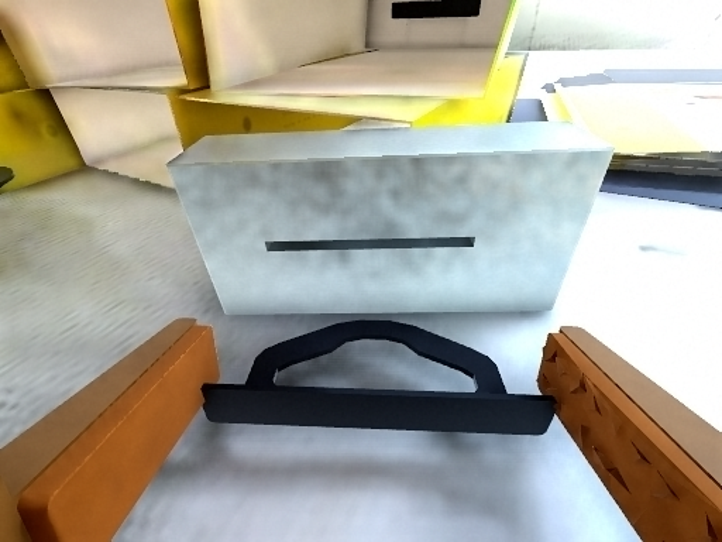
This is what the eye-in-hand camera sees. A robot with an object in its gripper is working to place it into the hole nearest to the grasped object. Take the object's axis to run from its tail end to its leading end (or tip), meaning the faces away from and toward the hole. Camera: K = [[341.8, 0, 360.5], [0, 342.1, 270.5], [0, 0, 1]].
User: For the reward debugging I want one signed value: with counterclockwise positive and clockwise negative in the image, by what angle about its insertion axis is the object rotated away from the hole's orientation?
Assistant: -2.4°
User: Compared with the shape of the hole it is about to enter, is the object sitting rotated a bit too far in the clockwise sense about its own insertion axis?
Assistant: Yes
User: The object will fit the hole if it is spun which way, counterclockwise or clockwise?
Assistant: counterclockwise
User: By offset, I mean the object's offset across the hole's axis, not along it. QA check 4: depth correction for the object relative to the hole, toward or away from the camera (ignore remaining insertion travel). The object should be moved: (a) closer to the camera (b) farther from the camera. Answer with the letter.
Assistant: a
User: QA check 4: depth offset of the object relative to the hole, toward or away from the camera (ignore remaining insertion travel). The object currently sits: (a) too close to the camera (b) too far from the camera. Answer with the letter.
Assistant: b
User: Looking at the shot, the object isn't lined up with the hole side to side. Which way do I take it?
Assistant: Left
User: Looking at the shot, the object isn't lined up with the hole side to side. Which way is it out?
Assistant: Right
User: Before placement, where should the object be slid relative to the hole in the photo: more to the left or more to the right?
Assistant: It should be slid more to the left.
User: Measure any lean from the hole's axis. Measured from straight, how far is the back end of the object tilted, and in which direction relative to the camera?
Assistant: 4.9°, toward the camera
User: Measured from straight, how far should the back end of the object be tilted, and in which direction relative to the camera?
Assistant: 4.9°, away from the camera
